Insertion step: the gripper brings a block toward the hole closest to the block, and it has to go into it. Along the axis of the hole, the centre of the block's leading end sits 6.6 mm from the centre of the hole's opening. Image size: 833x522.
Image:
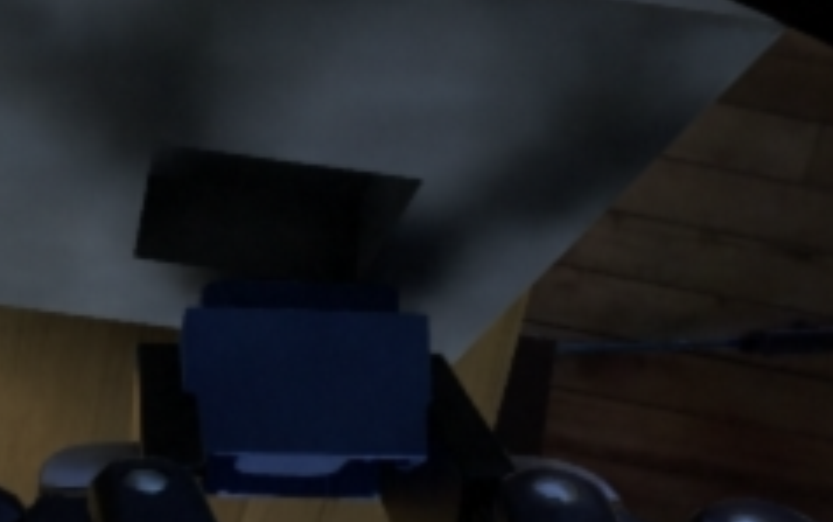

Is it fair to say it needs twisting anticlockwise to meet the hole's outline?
No

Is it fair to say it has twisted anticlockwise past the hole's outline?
Yes

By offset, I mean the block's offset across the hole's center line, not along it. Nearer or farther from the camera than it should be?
farther

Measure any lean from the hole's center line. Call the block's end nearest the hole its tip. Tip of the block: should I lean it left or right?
Right.

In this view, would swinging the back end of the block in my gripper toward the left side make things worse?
No

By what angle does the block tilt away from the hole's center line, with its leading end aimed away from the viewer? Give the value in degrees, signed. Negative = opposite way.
-4

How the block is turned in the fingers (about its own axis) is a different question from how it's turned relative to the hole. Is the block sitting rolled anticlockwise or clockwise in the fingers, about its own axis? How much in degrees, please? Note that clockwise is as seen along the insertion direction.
Anticlockwise, 2°

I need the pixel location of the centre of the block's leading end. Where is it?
[289, 313]

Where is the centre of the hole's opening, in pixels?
[265, 222]

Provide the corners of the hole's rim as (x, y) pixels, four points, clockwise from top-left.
[154, 142], [424, 179], [355, 287], [132, 258]

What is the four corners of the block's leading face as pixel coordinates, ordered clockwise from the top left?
[203, 277], [404, 284], [362, 343], [189, 338]

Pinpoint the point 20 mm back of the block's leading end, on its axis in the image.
[290, 451]

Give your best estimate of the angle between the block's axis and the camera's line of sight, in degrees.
71°

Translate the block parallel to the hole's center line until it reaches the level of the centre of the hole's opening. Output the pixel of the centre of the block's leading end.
[292, 271]
